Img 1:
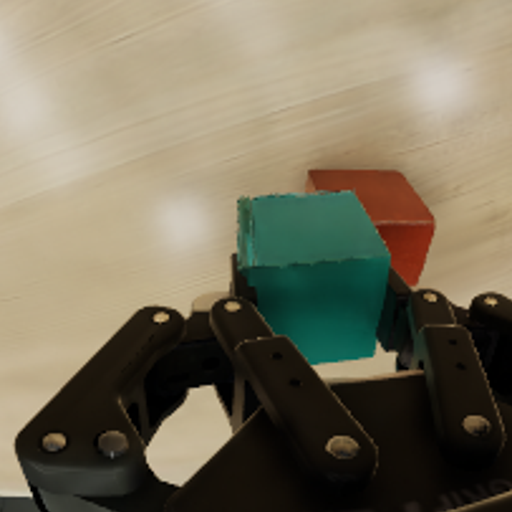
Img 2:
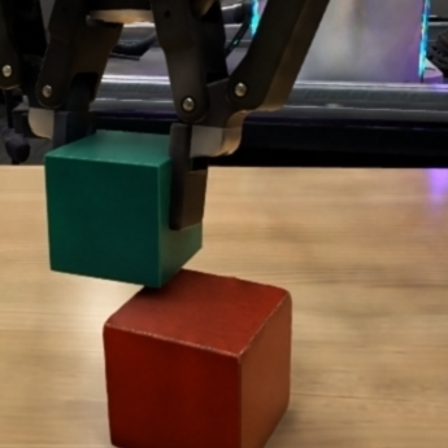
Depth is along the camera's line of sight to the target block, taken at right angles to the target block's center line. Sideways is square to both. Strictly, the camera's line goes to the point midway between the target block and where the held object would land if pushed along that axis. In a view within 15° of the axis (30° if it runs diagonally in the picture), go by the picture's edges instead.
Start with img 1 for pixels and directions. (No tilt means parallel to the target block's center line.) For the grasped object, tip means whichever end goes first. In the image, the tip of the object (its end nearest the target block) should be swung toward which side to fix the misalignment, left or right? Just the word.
right

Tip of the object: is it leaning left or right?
Left.

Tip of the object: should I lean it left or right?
Right.

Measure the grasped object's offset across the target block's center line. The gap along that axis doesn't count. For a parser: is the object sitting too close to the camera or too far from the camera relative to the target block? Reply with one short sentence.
It is too close to the camera.

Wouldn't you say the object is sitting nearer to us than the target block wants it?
Yes

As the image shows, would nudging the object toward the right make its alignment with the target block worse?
No

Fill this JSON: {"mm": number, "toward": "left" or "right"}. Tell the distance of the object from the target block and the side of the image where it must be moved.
{"mm": 27, "toward": "right"}

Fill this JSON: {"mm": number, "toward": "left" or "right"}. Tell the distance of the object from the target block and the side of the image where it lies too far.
{"mm": 27, "toward": "left"}

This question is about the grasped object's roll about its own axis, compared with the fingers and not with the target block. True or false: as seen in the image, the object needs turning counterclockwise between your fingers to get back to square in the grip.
False

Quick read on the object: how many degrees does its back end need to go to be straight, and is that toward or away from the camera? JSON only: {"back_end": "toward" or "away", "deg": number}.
{"back_end": "away", "deg": 4}

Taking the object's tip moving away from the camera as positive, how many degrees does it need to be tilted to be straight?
-4°

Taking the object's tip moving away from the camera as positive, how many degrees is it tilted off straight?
4°

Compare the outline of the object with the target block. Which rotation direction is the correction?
Clockwise

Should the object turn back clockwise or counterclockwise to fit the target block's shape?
clockwise

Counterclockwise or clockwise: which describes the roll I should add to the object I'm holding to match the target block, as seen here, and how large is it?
Clockwise, 5°.
